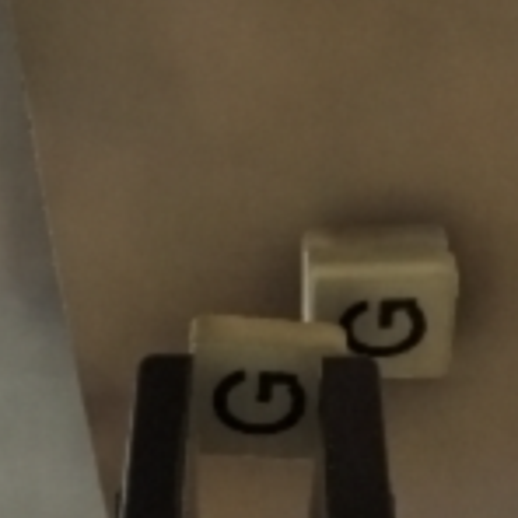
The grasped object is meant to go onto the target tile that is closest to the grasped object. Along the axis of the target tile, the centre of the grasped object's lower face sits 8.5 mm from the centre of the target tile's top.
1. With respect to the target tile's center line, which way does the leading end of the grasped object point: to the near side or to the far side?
far side

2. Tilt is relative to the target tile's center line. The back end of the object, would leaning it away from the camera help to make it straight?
Yes

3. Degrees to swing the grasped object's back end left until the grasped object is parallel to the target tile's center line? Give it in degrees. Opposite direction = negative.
0.3

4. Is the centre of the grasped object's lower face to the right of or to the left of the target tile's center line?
left

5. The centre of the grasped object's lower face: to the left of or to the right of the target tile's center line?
left

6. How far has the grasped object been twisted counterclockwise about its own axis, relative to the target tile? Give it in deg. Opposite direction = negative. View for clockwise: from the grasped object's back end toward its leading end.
-6.9

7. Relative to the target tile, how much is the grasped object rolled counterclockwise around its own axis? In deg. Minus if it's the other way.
-6.9

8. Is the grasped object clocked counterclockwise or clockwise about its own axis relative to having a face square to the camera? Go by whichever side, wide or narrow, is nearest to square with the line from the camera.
clockwise

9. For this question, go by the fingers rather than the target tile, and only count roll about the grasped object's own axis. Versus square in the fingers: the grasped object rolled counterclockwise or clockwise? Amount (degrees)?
5.5° clockwise

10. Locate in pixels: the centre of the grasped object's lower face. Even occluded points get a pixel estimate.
(263, 378)

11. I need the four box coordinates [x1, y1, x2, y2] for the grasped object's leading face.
[183, 311, 347, 439]

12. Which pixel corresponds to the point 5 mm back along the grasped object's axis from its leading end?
(263, 403)

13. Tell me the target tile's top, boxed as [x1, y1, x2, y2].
[310, 273, 461, 383]

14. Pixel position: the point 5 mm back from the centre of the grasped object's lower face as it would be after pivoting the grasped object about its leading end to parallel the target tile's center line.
(263, 406)

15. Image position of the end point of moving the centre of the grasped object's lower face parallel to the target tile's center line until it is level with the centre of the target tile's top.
(262, 333)
